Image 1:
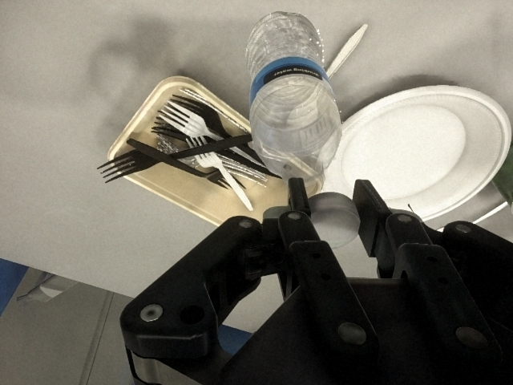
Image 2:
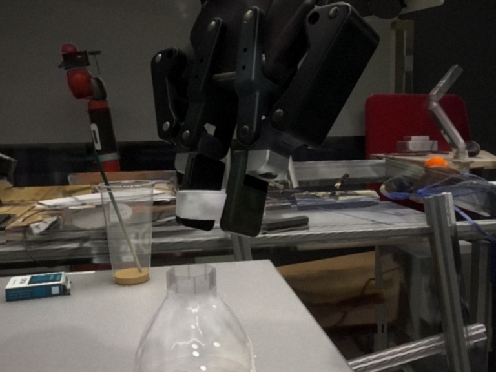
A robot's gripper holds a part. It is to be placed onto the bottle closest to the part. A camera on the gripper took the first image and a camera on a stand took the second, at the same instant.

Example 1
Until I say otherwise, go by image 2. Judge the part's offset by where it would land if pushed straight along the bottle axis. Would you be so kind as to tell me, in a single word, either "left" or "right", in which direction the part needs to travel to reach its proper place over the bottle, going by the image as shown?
left
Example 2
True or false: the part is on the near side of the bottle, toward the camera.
True
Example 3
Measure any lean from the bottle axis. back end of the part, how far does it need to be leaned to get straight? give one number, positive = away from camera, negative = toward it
-5°
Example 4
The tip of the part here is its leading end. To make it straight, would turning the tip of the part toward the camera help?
No
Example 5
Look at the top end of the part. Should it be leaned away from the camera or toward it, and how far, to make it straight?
Toward the camera, 5 degrees
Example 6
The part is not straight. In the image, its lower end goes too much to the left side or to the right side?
left
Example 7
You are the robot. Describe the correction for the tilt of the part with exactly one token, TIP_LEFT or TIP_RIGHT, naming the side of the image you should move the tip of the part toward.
TIP_RIGHT
